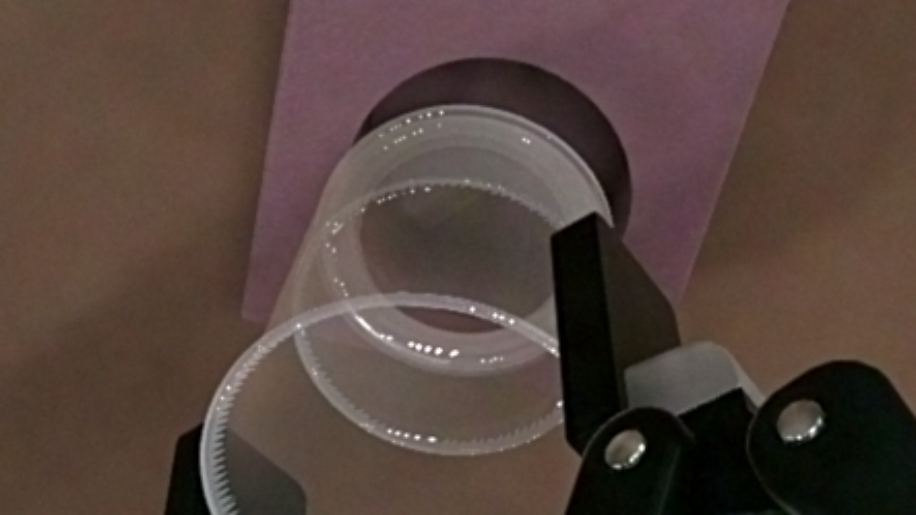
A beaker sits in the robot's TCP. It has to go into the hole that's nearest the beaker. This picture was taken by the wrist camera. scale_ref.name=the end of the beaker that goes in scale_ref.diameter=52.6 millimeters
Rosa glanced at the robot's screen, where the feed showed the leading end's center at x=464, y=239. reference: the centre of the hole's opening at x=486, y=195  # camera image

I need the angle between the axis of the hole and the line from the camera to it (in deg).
25.1°
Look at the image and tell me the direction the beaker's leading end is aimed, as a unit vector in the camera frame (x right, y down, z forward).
[0.12, -0.51, 0.85]
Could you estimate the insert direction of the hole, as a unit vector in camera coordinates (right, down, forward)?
[0.13, -0.49, 0.86]
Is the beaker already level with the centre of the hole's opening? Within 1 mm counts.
no
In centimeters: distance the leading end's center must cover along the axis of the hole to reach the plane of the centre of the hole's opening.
1.51 cm
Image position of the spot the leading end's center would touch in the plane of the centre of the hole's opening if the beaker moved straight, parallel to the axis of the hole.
x=472, y=203
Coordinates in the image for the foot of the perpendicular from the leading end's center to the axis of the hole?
x=479, y=231
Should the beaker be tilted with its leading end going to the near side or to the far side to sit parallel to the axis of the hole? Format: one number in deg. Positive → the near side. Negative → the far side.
-0.6
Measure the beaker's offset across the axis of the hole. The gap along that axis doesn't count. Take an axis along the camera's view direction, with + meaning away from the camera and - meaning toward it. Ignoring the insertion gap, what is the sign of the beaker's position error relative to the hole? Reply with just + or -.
+
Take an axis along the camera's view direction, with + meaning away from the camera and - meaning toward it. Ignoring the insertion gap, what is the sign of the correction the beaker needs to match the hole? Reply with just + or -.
-
